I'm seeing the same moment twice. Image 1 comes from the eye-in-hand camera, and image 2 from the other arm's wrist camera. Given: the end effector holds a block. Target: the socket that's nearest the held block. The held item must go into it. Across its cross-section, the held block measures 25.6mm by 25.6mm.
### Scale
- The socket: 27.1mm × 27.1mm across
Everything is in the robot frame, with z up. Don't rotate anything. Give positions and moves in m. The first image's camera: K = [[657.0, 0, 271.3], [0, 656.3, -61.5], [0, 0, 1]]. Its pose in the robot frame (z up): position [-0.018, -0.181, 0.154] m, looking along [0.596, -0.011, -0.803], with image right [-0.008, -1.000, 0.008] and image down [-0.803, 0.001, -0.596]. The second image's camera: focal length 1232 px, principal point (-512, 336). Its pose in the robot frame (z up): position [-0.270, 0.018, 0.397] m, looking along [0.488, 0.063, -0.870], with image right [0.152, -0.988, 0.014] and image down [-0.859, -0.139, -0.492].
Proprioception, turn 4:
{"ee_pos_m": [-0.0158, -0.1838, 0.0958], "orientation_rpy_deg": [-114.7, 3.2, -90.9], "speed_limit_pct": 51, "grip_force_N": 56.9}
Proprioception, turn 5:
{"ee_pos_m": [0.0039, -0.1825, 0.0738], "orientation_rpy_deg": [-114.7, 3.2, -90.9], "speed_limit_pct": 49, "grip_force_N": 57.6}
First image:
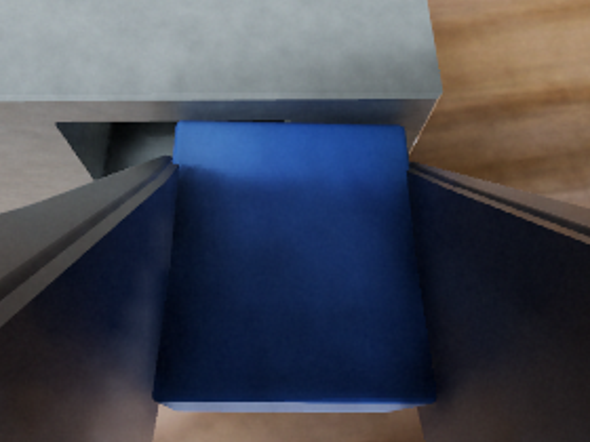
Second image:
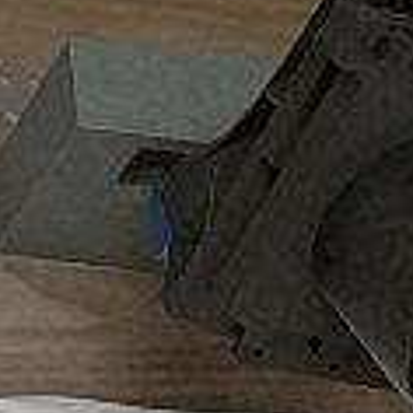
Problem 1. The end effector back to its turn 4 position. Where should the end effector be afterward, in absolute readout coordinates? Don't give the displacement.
[-0.0158, -0.1838, 0.0958]
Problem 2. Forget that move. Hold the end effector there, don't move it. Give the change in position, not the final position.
[0.0000, 0.0000, 0.0000]
